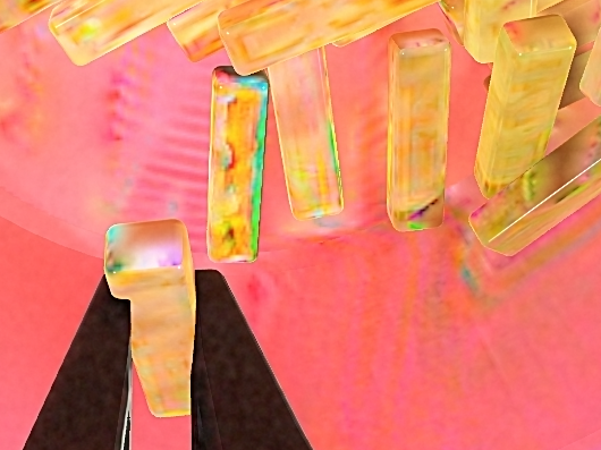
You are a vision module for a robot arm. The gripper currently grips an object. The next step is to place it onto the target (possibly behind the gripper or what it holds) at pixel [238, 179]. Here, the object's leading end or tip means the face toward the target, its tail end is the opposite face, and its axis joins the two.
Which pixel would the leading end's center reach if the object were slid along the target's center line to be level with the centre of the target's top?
[161, 161]
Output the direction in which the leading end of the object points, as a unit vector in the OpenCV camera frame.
[-0.06, -0.72, 0.69]
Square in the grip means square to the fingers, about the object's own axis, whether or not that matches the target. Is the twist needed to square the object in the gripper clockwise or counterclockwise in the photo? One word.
clockwise
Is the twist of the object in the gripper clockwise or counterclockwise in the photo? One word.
counterclockwise
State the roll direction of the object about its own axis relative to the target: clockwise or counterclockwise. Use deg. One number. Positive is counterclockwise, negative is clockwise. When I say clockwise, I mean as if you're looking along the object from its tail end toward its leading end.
7.6
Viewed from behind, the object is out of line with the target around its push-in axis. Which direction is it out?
Counterclockwise
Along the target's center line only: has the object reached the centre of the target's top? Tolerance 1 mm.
No
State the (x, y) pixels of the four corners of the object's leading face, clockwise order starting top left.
[103, 219], [184, 211], [213, 368], [150, 374]
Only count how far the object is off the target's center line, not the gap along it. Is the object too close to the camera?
Yes.
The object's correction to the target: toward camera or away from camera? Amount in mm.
Away from camera, 5.0 mm.
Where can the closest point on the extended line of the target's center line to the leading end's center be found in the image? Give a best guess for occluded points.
[263, 322]
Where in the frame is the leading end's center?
[165, 303]
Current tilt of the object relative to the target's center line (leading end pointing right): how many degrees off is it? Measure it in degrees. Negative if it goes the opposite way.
1.9
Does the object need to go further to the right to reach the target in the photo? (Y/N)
Y
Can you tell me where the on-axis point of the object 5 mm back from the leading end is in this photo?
[166, 338]
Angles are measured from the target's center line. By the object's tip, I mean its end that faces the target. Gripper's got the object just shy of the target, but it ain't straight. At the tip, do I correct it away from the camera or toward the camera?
Away
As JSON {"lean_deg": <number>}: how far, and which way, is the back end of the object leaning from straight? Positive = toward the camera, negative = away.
{"lean_deg": -17.5}
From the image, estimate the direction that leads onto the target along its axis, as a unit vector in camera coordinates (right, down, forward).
[-0.07, -0.48, 0.88]
